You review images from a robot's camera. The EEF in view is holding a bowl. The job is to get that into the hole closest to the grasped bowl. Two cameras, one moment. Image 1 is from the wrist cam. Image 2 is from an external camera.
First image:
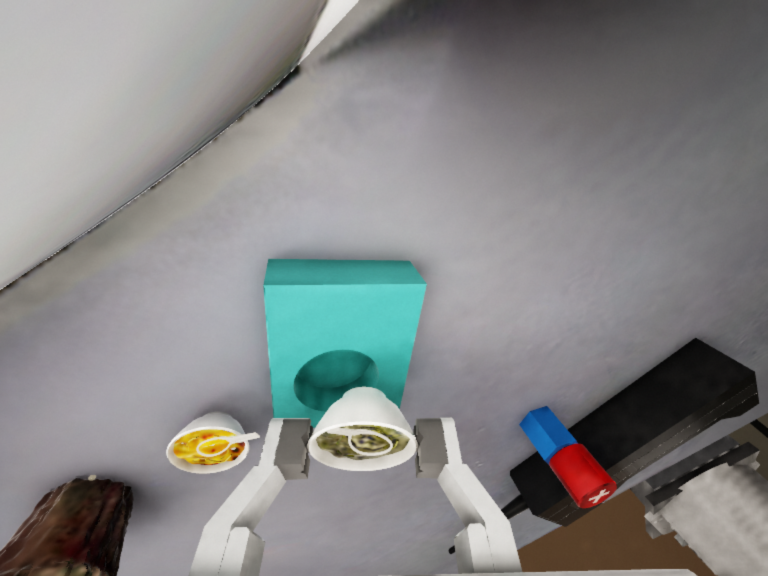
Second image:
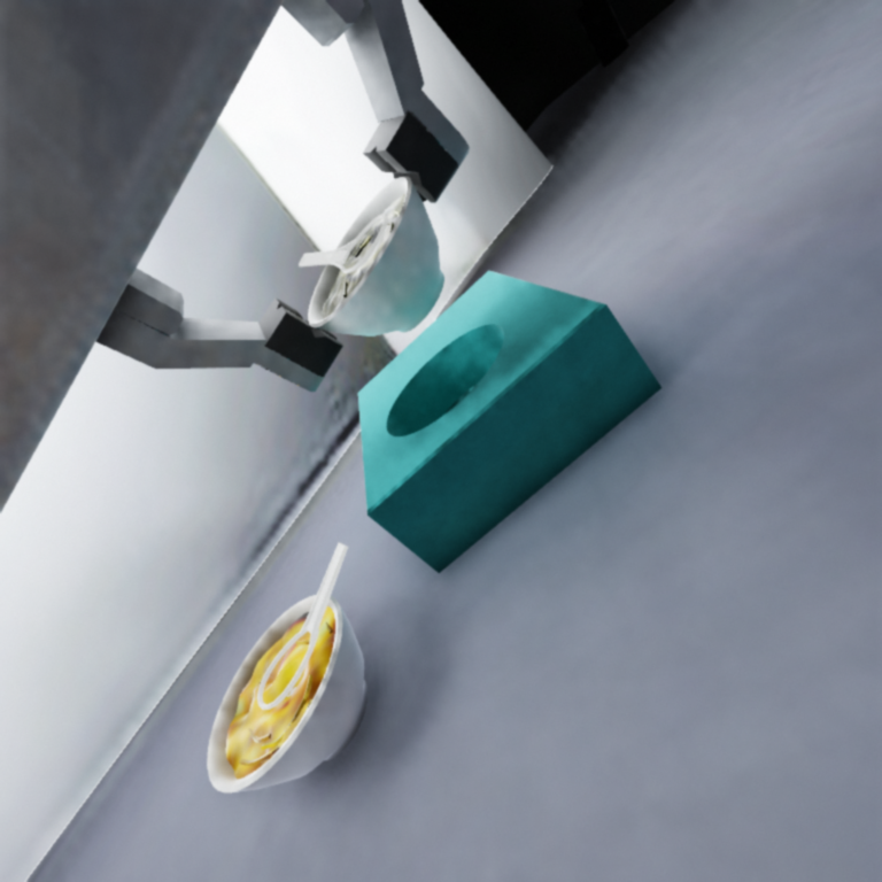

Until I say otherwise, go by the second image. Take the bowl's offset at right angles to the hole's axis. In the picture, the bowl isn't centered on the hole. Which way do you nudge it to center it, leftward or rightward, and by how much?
Leftward, 9.6 mm
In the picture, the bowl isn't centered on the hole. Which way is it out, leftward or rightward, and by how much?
Rightward, 9.6 mm
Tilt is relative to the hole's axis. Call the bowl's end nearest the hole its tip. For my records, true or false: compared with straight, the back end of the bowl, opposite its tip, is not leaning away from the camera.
True
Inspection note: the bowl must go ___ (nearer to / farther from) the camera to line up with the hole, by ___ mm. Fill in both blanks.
Nearer to, 7.1 mm
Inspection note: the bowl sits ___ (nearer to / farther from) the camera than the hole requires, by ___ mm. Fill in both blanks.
Farther from, 7.1 mm
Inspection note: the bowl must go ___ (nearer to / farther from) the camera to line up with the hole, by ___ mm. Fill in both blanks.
Nearer to, 7.1 mm
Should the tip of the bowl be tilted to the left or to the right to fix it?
The tip should be tilted to the left.
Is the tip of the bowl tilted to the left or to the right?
The tip is tilted to the right.
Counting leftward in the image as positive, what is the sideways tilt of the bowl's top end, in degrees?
11°
